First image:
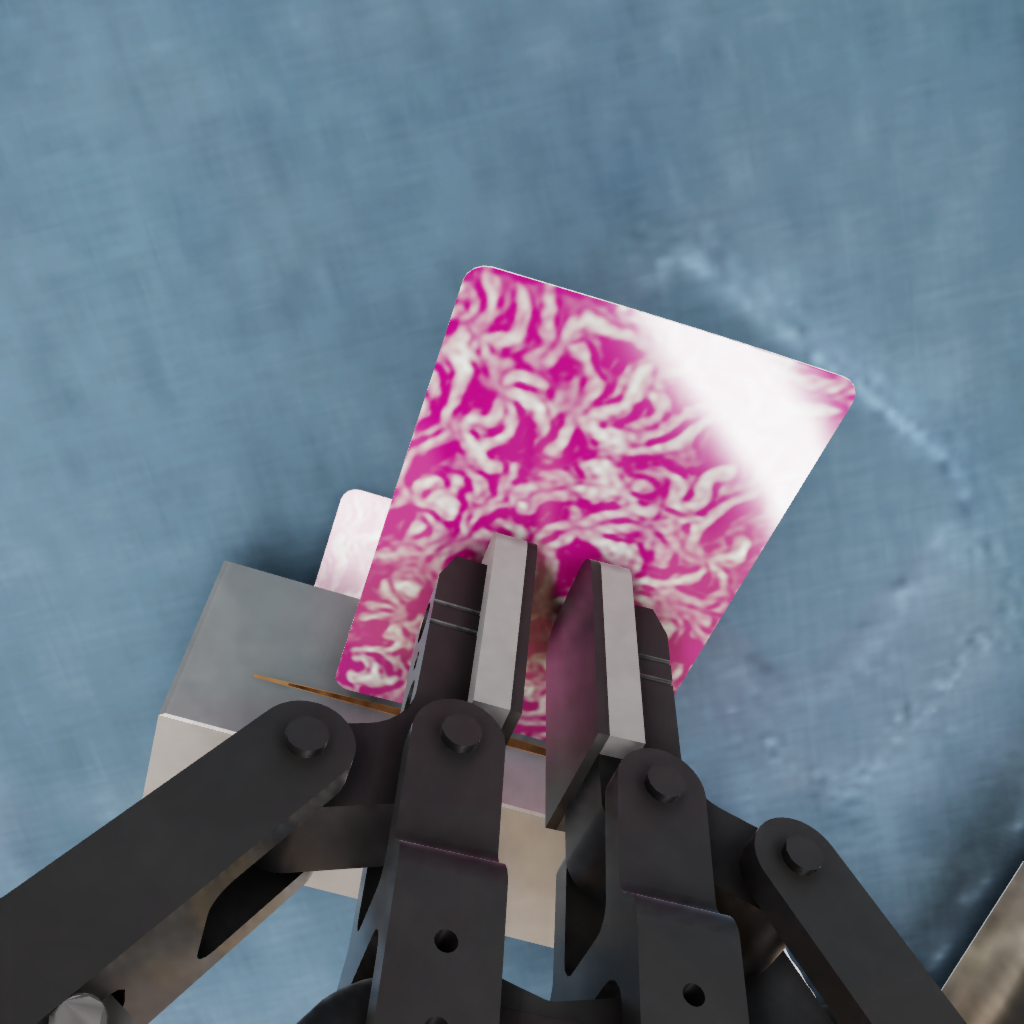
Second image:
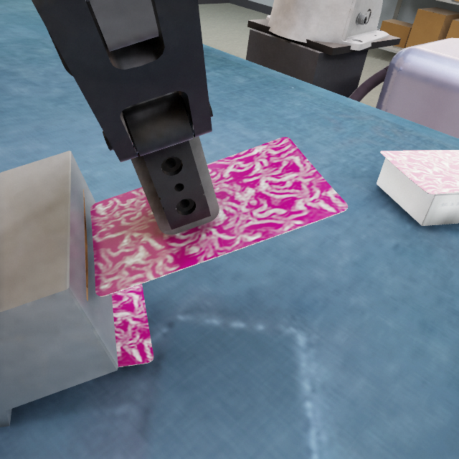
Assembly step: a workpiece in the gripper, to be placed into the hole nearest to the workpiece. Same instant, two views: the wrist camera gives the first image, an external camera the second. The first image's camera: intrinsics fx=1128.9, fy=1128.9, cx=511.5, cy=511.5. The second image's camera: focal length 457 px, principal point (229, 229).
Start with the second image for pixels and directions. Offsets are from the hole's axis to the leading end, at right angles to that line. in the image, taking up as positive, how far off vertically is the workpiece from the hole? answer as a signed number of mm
-4 mm
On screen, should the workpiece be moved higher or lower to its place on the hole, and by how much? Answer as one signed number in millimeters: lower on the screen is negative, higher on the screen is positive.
+4 mm
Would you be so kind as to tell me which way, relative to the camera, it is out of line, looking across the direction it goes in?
Toward the camera
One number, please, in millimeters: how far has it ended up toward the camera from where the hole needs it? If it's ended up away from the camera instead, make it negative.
+6 mm
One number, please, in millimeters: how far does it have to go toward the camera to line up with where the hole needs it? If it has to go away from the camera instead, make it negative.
-6 mm
